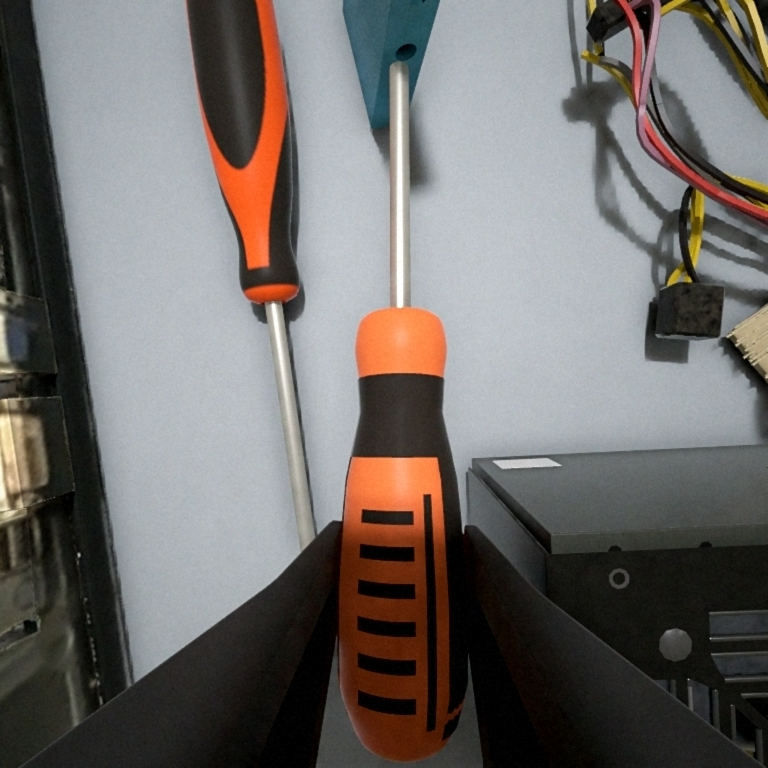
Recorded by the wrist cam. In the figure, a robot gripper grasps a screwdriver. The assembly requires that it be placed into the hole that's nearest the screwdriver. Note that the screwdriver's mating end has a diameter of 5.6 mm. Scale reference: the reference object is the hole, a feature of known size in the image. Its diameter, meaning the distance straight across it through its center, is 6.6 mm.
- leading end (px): [399, 68]
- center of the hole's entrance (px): [405, 52]
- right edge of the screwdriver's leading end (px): [408, 66]
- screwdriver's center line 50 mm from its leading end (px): [400, 227]
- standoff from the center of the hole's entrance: 5 mm
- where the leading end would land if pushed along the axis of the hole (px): [394, 51]
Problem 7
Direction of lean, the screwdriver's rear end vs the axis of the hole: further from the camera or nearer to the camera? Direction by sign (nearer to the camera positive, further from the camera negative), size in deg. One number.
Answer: 11
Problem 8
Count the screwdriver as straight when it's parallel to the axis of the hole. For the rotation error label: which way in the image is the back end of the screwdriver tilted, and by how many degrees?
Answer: Left, 11°
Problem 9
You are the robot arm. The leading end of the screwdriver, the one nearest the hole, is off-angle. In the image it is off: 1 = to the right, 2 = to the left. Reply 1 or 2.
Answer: 1
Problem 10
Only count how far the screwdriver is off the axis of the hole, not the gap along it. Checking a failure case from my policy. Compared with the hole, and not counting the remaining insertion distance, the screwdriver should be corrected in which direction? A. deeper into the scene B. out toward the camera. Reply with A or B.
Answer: A
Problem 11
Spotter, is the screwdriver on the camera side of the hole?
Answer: Yes
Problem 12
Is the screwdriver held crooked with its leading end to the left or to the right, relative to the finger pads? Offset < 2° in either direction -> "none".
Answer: none
